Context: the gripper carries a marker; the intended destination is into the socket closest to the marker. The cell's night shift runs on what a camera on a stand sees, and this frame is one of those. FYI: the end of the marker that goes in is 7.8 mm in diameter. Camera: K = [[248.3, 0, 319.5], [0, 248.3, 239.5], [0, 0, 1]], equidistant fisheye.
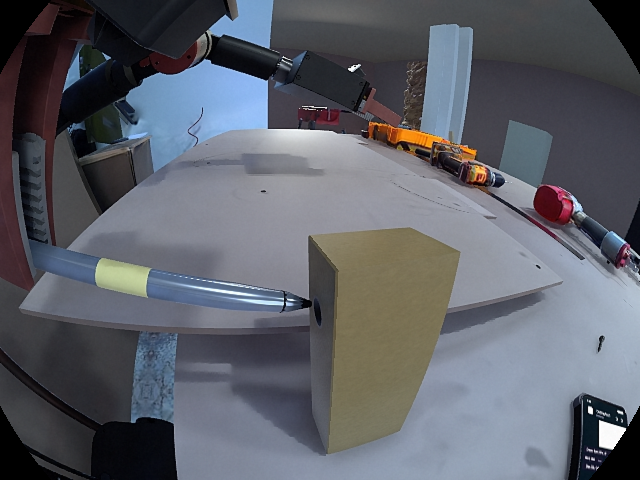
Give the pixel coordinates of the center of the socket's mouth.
(317, 311)
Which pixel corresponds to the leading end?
(310, 303)
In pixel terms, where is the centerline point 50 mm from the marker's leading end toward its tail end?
(154, 283)
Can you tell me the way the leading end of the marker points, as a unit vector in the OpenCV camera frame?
[0.90, 0.17, 0.40]
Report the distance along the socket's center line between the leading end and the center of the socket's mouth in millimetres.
1.3 mm
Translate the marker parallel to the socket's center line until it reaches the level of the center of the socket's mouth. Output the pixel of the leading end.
(314, 303)
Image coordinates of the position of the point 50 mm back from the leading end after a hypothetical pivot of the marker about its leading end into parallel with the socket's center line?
(163, 317)
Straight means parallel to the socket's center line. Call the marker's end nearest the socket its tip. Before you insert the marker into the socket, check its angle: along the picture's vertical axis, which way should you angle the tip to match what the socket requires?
Up
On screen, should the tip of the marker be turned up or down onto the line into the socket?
up
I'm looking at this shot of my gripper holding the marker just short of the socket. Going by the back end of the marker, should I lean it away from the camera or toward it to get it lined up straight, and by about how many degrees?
Away from the camera, 13°
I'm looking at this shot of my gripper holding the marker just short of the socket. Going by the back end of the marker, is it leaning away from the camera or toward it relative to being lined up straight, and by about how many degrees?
Toward the camera, 13°
